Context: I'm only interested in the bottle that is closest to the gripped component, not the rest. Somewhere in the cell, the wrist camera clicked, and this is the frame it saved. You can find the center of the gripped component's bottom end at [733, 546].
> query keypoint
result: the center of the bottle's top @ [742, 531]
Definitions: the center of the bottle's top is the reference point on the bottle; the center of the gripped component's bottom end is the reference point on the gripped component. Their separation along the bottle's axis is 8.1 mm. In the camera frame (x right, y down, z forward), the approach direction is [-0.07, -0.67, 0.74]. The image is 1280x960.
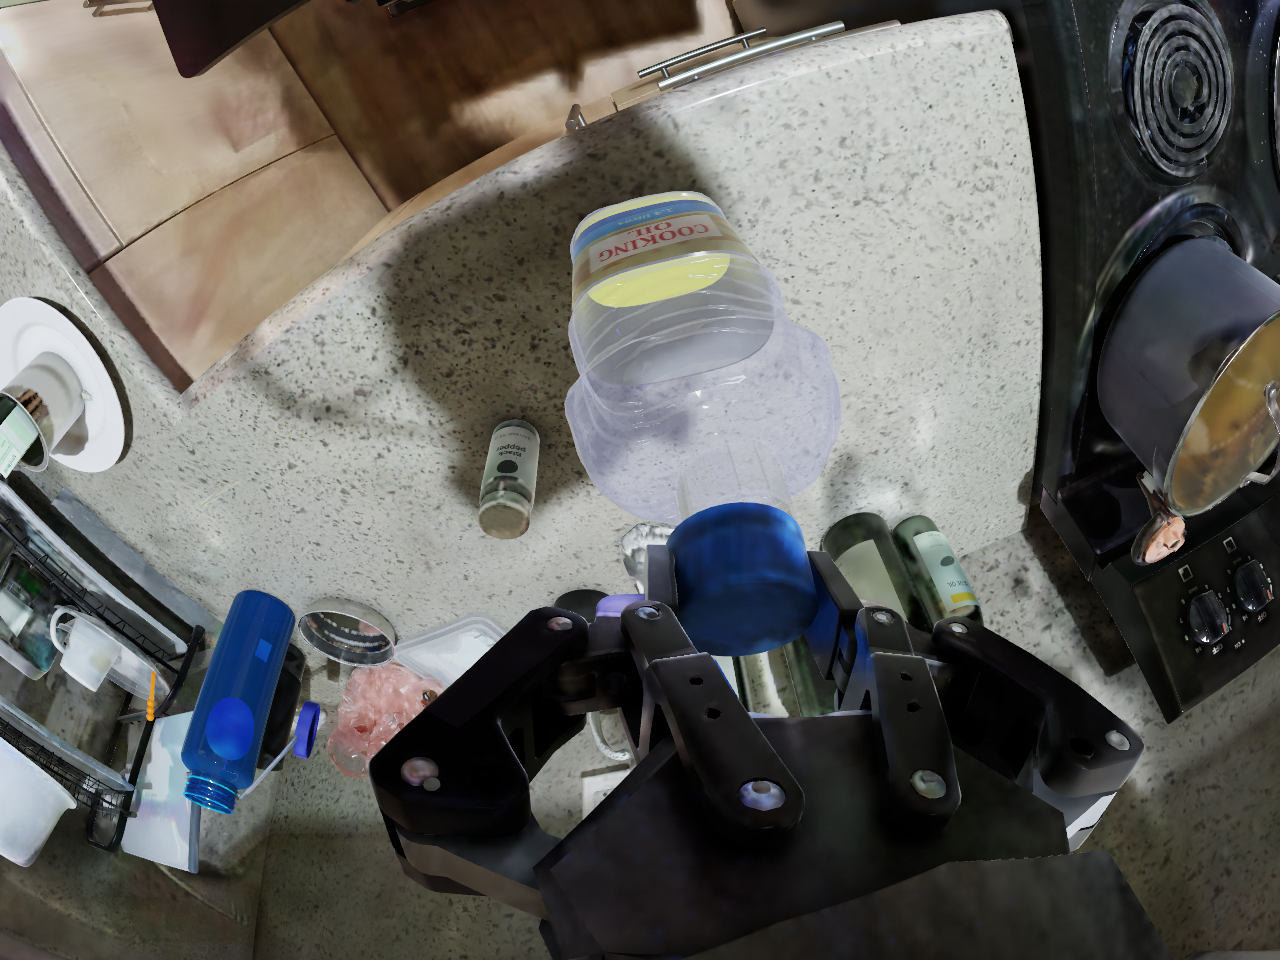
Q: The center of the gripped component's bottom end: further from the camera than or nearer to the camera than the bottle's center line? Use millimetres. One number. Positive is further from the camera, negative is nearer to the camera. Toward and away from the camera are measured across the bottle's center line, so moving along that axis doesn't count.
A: -3.9
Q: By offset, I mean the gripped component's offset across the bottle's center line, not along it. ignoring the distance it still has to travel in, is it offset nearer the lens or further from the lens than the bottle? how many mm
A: nearer the lens, 3.9 mm
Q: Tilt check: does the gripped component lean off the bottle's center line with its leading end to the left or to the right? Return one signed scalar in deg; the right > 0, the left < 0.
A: 4.9
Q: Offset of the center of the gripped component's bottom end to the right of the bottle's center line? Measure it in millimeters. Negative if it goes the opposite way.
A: -3.7
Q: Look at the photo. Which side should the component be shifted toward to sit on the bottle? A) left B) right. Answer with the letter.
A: B
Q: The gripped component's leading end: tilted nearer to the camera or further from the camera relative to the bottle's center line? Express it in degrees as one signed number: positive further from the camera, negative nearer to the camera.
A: -3.2
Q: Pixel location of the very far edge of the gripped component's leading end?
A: [743, 582]
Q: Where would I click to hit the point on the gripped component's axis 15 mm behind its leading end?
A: [739, 588]
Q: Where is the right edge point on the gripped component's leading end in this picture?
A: [802, 532]
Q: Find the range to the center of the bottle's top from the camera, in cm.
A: 17.9 cm
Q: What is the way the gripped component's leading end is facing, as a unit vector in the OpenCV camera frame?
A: [-0.01, -0.73, 0.69]
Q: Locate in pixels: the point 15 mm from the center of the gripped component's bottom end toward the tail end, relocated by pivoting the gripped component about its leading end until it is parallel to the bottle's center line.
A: [743, 586]
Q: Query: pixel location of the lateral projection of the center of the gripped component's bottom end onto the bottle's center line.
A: [747, 551]
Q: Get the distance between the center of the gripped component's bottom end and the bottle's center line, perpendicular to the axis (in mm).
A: 5.4 mm
